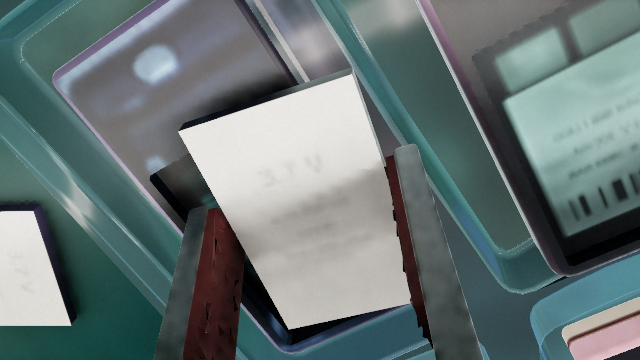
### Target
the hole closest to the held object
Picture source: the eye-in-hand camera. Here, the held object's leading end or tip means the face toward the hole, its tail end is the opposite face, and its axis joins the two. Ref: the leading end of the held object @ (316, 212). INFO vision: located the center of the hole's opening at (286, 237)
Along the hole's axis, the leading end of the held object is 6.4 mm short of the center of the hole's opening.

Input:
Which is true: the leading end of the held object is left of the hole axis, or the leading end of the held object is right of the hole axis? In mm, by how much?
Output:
7.0 mm right

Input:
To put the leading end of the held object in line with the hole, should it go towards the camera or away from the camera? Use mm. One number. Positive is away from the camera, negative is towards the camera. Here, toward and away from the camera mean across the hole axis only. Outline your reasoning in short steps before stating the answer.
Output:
Leading end at (316, 212), hole at (286, 237)
Gap along the axis ≈ 6.4 mm
Pushed straight in, it lands at (317, 200)
Its miss has a component of 41.4 px towards the camera
Scale that way ≈ 3.15 px/mm
Offset = 41.4 / 3.15 = 13.1 mm
Final answer: 13.1

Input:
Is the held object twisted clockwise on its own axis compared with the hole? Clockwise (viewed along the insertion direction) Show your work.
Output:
Across its leading end, its midline runs from (243, 231) to (395, 190)
Matched to the hole, that would run from (250, 243) to (389, 177)
So it's rolled about 12° clockwise
Final answer: yes

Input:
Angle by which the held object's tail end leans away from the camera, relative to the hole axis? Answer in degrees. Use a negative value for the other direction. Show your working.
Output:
Leading end at (316, 212)
10 mm back along its center line: (313, 236)
If it were straight, that would be at (314, 233)
The difference has a component of 3.2 px away from the camera
At about 3.55 px/mm, that's 3.2 / 3.55 = 0.9 mm
Its tail end leans asin(0.9 / 10) = 5° that way, so its leading end points towards the camera
Final answer: 5

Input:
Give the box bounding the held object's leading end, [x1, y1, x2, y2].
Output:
[183, 66, 428, 318]

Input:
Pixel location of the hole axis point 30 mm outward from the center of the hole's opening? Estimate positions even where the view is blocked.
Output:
(272, 310)

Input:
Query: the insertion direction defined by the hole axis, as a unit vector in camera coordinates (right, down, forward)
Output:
[0.04, -0.45, 0.89]

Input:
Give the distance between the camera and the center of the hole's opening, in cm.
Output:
14.3 cm

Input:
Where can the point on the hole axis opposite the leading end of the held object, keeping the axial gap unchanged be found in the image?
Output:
(283, 250)
